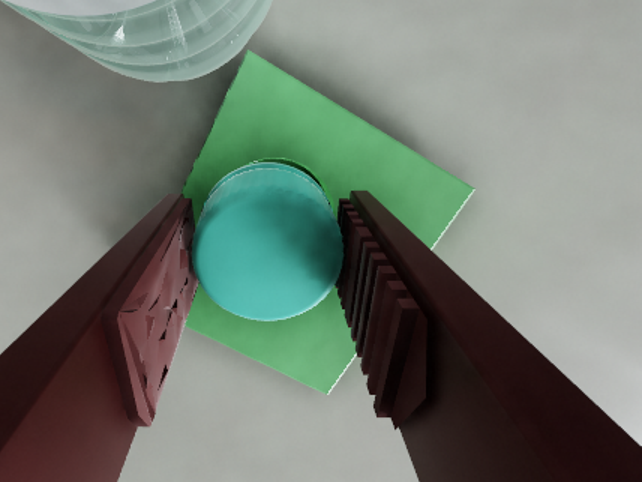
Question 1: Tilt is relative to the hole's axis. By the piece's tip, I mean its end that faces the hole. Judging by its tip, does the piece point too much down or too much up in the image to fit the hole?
up

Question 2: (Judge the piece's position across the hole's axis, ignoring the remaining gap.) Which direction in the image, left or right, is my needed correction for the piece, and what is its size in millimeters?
Right, 2 mm

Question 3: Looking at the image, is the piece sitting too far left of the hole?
Yes

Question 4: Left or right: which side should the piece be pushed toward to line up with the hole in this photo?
right
